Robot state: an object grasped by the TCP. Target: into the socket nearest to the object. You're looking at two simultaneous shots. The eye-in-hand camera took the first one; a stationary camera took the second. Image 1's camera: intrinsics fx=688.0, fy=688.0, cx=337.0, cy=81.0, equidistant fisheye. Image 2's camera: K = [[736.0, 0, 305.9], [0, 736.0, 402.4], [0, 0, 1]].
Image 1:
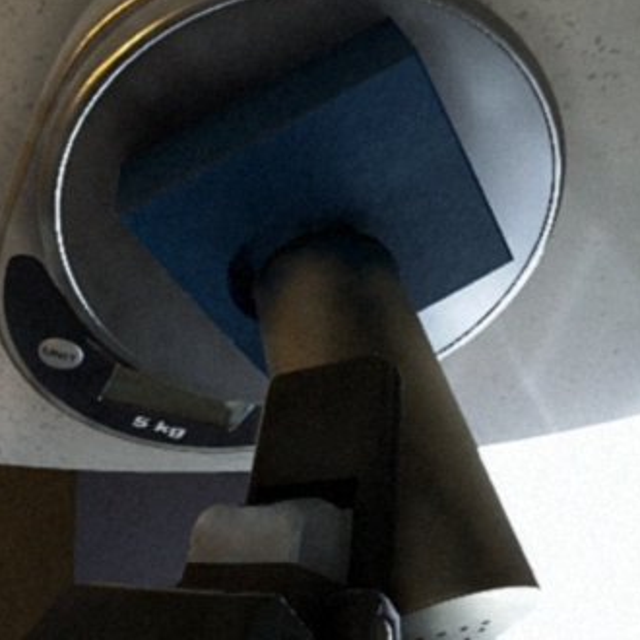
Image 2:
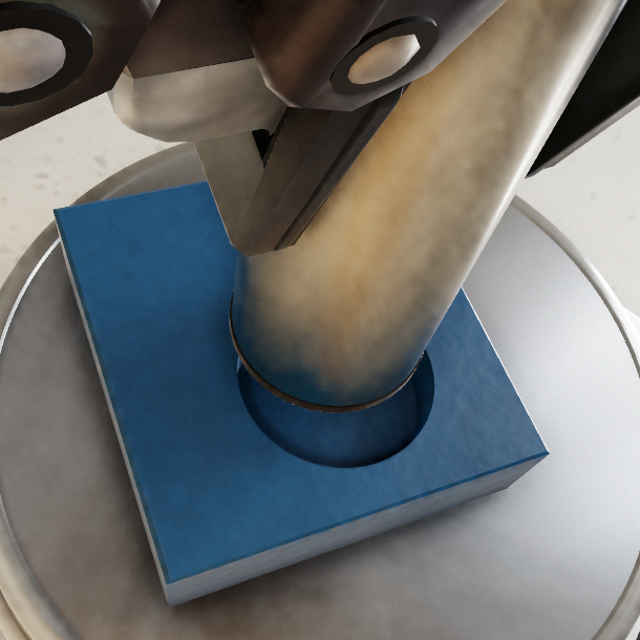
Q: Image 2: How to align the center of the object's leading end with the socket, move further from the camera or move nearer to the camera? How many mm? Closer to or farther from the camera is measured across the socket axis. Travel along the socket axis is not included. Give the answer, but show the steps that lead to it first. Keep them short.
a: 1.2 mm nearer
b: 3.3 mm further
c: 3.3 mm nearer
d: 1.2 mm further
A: Image 2: leading end at (327, 323), socket at (337, 373)
Image 1: leading end at (326, 286), socket at (301, 276)
Let g be the gap along the axis, d the offset away from image 2's camera, and s the offset to the right in image 2
s ≈ -4.5 mm
In image 2 it looks 6.9 mm out along the axis: 0.49 g + 0.87 d + 0.03 s = 6.9
In image 1 it looks 4.8 mm across the axis (right is positive): 0.93 d - 0.38 s = 4.8
Solving: g = 8.5 mm, d = 3.3 mm
Final answer: c
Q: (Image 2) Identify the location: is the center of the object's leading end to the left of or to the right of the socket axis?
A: Left
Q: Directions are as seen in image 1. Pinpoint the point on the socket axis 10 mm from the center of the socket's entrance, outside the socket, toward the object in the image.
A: (308, 305)
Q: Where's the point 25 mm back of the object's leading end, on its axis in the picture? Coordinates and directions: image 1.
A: (352, 368)
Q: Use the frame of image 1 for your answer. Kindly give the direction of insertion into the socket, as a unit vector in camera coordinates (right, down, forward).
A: [-0.21, -0.42, 0.88]
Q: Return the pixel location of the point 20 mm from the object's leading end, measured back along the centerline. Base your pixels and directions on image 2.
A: (351, 249)
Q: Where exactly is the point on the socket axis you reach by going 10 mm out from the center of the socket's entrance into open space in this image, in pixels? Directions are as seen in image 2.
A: (349, 345)
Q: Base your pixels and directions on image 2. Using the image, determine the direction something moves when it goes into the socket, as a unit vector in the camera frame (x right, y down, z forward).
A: [-0.15, 0.42, 0.89]
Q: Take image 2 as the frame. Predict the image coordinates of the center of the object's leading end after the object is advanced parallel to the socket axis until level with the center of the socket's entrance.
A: (319, 349)
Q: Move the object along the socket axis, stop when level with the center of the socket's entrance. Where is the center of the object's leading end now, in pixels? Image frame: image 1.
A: (318, 262)
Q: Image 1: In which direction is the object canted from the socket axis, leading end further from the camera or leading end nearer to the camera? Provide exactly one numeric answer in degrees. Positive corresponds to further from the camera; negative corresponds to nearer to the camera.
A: +1
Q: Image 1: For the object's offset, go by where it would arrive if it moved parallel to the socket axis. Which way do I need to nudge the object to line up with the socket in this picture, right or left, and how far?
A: Left, 4.8 mm
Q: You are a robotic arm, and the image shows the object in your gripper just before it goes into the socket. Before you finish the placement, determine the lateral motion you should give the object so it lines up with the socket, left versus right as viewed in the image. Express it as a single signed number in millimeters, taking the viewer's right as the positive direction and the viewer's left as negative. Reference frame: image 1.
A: -4.8 mm
